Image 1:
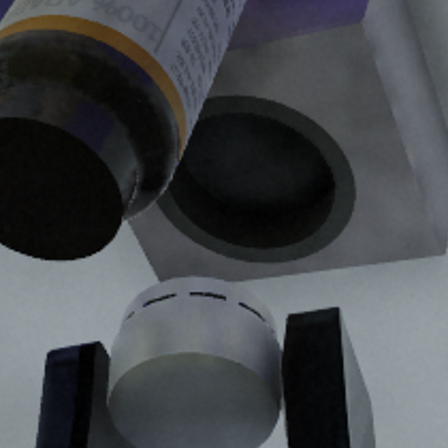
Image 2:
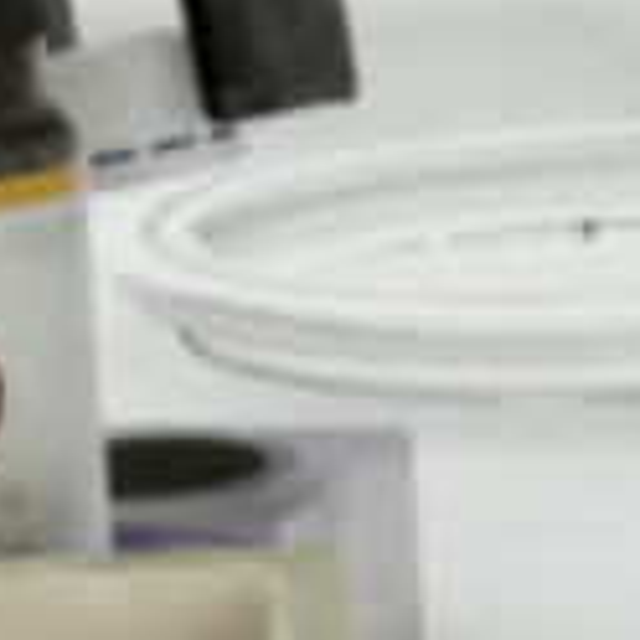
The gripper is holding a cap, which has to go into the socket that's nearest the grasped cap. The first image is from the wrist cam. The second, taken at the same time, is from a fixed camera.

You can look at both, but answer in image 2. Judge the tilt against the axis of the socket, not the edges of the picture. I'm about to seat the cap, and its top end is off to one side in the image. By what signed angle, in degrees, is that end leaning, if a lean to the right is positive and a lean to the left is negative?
-8.3°
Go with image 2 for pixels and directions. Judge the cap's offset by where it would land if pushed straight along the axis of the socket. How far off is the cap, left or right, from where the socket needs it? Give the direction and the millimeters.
2.2 mm right
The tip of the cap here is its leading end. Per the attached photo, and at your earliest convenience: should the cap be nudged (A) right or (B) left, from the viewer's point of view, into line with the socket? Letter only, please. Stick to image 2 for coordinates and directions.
B
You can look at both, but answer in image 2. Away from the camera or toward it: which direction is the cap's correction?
Toward the camera.
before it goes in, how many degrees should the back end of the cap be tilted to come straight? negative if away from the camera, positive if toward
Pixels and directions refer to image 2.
+6.8°
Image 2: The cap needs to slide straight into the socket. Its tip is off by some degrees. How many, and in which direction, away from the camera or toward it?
6.8 degrees, toward the camera.
